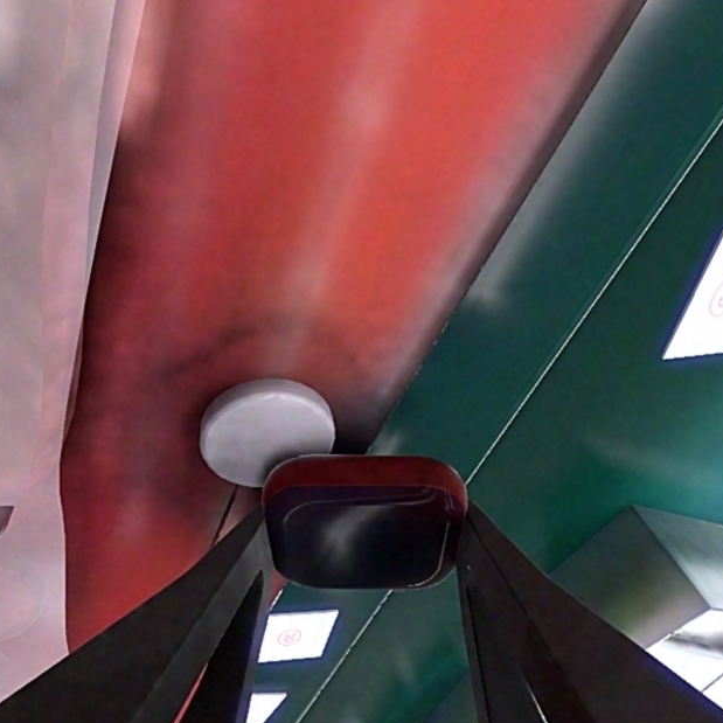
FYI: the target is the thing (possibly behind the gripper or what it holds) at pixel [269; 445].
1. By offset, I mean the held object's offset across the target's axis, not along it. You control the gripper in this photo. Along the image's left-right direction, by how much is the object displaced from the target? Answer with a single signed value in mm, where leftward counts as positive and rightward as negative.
-19 mm

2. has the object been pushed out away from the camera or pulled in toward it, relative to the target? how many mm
pushed out away from the camera, 17 mm

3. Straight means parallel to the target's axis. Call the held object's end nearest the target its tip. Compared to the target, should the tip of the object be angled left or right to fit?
Left.

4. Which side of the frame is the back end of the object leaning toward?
Left

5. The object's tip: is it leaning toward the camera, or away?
away

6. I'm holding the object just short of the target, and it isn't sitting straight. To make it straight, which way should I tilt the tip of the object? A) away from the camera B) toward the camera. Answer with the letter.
B
